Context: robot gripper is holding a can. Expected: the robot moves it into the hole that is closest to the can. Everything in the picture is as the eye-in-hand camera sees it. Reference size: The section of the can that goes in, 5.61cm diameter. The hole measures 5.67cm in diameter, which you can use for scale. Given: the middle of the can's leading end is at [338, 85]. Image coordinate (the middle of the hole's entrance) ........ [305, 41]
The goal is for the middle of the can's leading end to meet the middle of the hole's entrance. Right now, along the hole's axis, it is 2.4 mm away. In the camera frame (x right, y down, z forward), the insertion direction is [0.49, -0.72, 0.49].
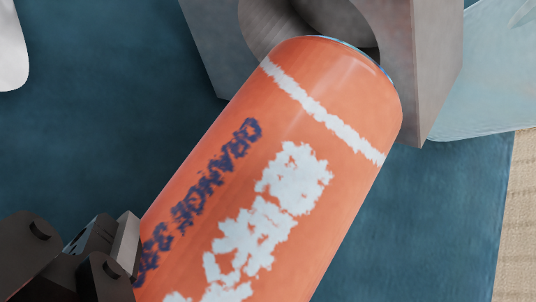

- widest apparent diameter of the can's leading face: 137 px
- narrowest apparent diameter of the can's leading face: 78 px
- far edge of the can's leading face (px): [316, 112]
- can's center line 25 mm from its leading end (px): [305, 135]
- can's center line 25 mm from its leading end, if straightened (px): [306, 133]
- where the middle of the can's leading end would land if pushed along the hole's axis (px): [341, 80]
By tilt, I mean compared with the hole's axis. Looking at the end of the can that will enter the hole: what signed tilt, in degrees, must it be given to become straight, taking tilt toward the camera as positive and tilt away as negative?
-4.5°
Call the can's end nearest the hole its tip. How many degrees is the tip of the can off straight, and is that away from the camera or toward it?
4.5°, toward the camera
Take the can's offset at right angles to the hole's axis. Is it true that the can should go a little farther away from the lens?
No
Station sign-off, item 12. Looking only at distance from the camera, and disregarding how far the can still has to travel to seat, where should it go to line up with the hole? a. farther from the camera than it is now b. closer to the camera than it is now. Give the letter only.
b
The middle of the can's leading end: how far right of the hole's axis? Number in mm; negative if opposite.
19
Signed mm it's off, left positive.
-19 mm
